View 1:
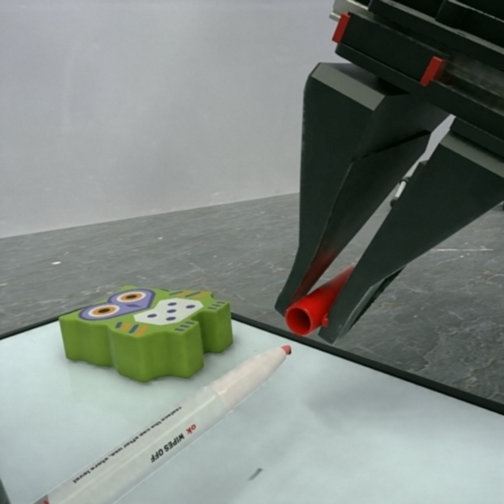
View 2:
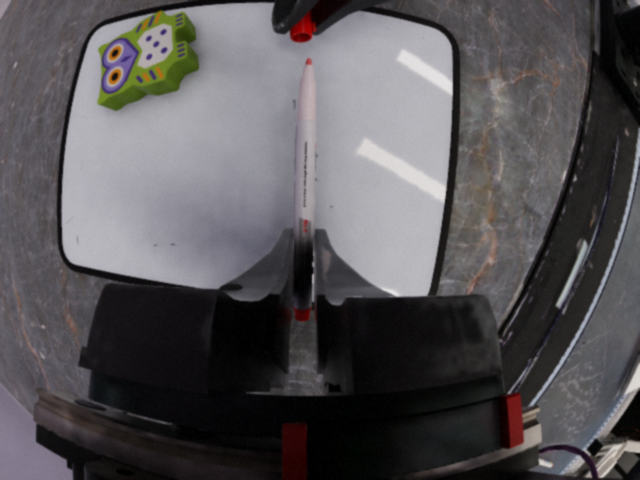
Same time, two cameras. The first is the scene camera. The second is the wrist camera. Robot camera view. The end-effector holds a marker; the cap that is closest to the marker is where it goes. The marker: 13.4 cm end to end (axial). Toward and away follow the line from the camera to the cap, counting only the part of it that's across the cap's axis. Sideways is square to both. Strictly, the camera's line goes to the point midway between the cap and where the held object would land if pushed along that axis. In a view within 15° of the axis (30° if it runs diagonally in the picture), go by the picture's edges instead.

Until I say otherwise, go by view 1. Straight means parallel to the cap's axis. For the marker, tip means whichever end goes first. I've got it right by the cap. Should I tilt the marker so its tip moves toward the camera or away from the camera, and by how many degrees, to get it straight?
Tip away from the camera, 7°
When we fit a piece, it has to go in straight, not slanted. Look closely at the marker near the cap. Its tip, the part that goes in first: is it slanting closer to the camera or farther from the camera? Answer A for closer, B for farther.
A
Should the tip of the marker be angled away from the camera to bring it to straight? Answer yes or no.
yes
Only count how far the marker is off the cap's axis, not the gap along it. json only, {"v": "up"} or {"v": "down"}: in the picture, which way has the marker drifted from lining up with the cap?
{"v": "down"}
